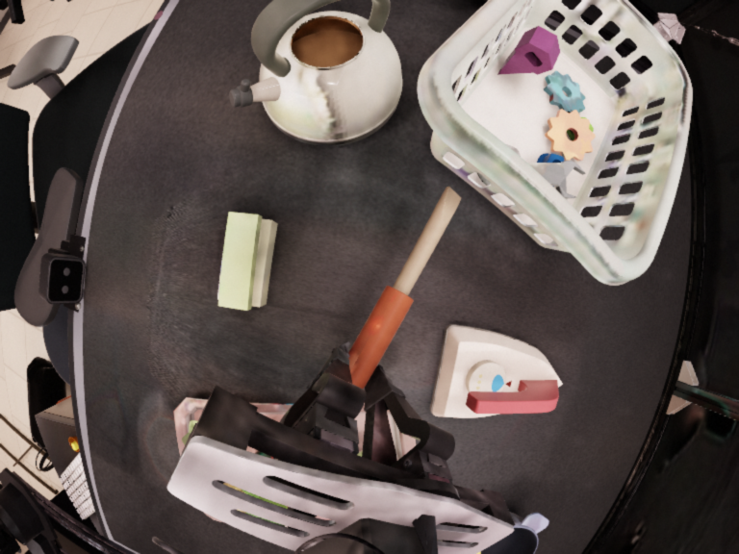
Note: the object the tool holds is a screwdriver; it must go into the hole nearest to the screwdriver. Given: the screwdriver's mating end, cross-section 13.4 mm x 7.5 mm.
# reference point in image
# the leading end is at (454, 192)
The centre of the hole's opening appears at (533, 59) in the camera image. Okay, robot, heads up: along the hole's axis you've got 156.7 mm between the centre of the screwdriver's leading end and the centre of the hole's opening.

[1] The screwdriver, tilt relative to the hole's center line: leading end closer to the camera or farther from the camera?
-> Farther
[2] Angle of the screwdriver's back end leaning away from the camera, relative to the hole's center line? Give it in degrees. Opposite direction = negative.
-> -5
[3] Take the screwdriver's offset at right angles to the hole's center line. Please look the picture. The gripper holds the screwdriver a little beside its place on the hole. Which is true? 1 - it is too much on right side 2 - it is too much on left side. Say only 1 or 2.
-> 2
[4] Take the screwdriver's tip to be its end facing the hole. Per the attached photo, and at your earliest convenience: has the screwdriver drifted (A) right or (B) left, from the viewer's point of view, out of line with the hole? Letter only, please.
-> B
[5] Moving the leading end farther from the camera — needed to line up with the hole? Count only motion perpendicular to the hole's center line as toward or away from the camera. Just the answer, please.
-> Yes
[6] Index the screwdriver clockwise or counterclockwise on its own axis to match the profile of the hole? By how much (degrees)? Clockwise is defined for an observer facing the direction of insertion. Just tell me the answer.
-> Counterclockwise, 5 deg
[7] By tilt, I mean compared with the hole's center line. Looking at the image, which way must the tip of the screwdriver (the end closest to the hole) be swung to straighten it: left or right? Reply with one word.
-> right
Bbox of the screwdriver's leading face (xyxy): [446, 185, 462, 197]
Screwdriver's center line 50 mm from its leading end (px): (420, 254)
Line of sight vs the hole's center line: 42 deg
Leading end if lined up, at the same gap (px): (458, 196)
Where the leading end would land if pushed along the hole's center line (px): (530, 54)
